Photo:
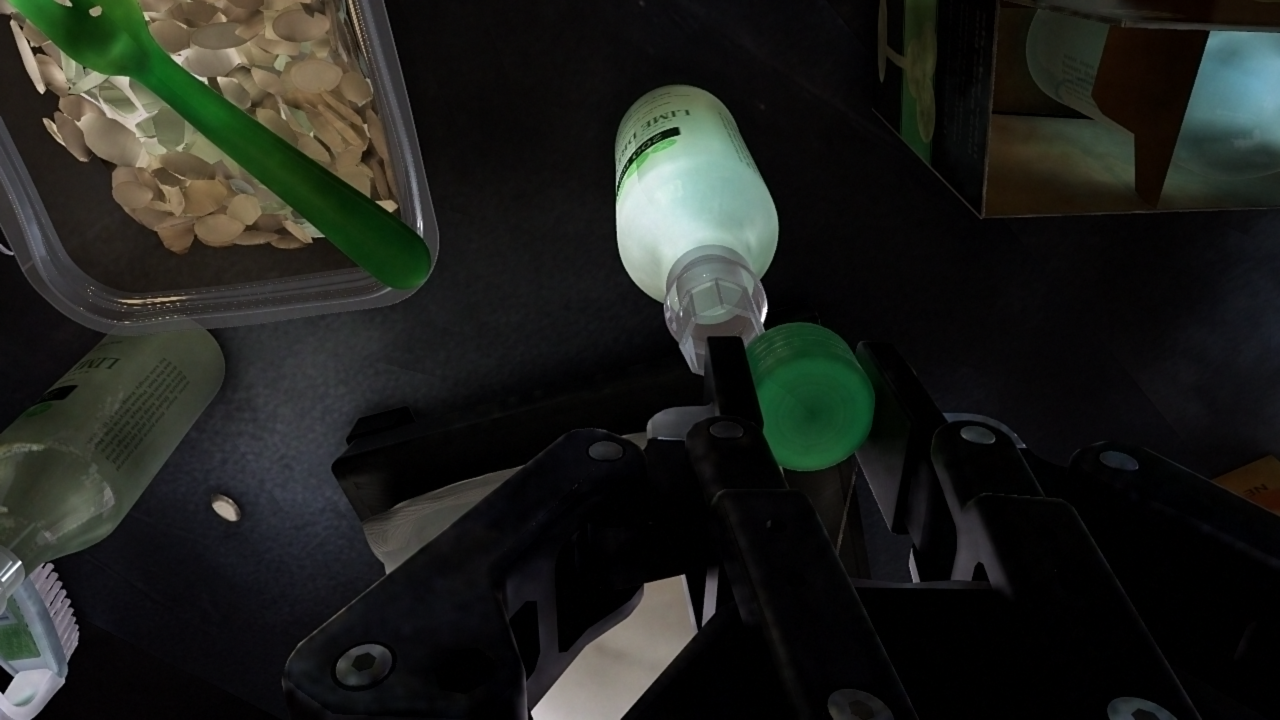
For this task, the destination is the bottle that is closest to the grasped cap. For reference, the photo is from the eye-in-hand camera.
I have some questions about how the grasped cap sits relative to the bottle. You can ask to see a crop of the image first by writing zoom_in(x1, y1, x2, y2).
zoom_in(560, 200, 920, 560)
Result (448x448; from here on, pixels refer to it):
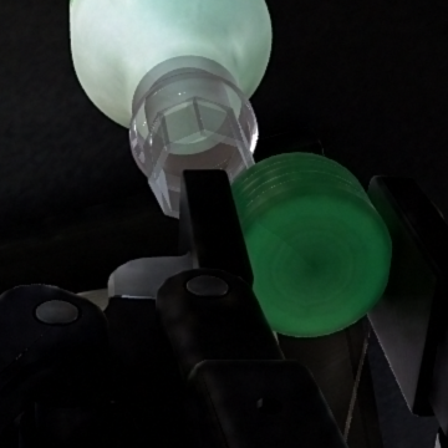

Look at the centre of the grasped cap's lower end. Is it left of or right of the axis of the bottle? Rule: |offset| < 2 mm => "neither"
right

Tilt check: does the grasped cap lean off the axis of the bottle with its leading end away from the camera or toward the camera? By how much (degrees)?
10° away
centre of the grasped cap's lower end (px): (290, 221)
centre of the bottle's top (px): (203, 178)
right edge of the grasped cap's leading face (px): (364, 199)
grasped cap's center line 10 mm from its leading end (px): (302, 245)
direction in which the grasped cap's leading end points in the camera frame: [0.00, -0.35, 0.93]
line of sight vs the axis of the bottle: 30°
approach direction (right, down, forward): [-0.03, -0.51, 0.86]
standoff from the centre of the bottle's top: 20.4 mm
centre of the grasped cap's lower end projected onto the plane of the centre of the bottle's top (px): (269, 162)
